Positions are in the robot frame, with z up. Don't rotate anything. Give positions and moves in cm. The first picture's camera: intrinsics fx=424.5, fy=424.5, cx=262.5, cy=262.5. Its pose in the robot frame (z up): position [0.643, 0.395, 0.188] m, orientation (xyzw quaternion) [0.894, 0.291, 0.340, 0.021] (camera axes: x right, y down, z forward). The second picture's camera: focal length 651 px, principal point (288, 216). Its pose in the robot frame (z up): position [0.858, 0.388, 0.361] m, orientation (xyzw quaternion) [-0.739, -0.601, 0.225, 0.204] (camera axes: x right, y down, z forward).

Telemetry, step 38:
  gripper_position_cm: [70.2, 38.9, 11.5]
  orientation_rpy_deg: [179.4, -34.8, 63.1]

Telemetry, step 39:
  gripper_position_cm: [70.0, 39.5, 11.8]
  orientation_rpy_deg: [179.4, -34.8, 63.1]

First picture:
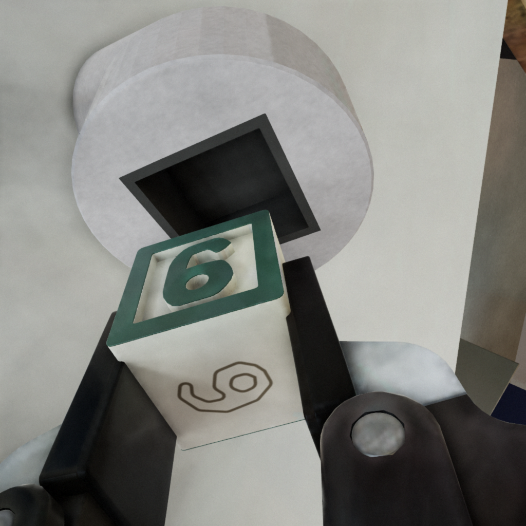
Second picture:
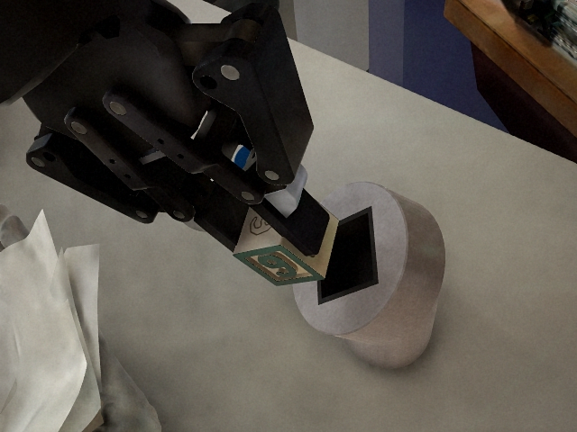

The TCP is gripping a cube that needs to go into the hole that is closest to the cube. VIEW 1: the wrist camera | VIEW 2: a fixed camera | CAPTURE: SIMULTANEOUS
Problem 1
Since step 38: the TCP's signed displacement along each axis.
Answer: [-0.2, 0.6, 0.3]

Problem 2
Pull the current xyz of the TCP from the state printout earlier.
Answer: [70.0, 39.5, 11.8]

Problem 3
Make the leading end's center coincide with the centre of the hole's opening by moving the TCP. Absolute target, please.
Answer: [69.7, 41.3, 10.5]
